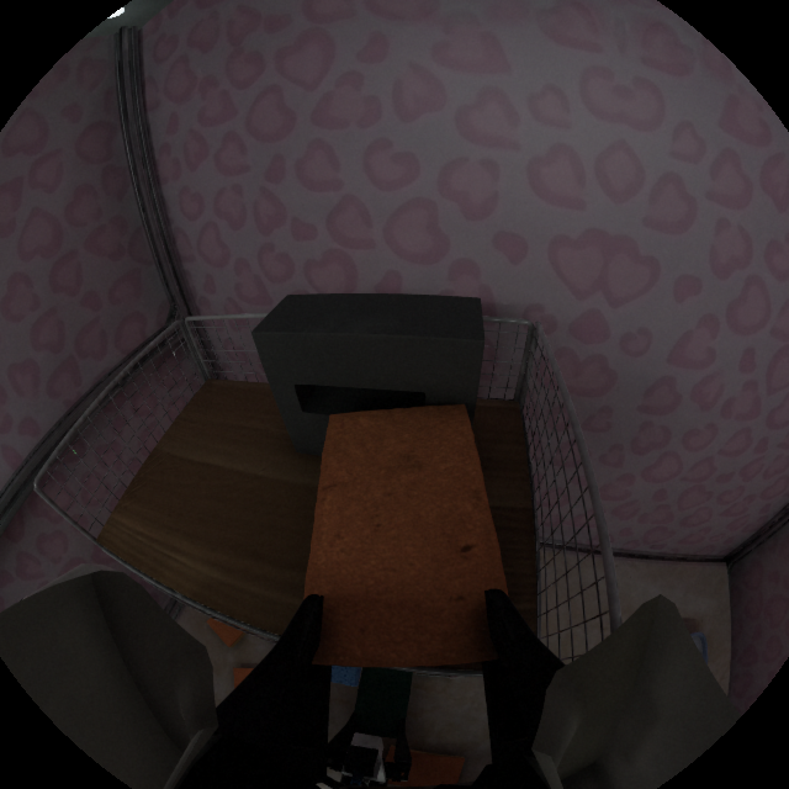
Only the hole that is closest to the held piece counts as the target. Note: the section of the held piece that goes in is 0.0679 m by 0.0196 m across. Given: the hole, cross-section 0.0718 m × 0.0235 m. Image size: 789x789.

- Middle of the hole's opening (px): [358, 404]
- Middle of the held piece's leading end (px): [397, 419]
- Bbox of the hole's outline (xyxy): [292, 382, 425, 425]
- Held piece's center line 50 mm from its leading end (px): [400, 506]
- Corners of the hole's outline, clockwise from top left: [292, 382], [425, 392], [425, 425], [302, 413]
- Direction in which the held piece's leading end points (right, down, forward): [-0.02, -0.65, 0.76]
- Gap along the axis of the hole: 7.5 mm
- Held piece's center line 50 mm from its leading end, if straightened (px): [376, 505]
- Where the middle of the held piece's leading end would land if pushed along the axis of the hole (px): [400, 409]
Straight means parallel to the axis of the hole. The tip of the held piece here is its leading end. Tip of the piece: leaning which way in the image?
Left
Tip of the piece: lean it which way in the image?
Right
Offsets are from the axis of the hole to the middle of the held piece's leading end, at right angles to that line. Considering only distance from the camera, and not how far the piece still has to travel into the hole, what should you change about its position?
Move it farther from the camera
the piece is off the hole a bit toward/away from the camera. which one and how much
toward, 5.9 mm
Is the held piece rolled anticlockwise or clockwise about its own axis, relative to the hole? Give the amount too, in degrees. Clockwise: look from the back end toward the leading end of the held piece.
Anticlockwise, 1 deg
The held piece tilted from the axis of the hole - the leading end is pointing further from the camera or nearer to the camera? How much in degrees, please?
Further, 4 deg
